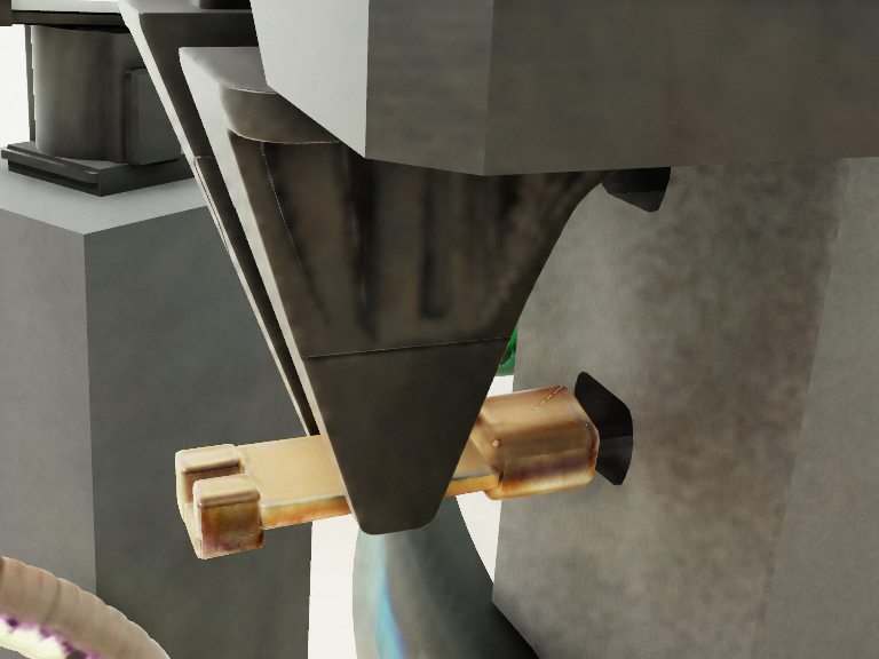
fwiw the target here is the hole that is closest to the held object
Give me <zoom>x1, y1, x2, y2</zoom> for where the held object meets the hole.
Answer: <zoom>180, 80, 720, 620</zoom>
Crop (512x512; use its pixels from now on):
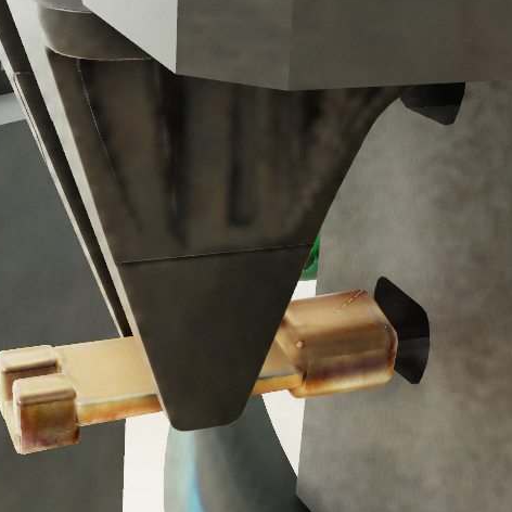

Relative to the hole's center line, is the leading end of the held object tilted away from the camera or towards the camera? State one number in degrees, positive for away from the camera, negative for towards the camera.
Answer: -4.7

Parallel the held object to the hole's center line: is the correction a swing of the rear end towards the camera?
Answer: Yes

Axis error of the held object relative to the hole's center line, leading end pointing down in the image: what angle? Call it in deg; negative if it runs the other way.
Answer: -0.8
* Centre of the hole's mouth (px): [399, 331]
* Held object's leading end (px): [382, 334]
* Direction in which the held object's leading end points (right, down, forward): [0.93, -0.11, 0.34]
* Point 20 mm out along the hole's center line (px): [294, 346]
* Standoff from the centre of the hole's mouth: 0.3 cm
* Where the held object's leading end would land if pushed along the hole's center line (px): [399, 332]
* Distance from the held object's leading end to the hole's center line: 0.0 cm
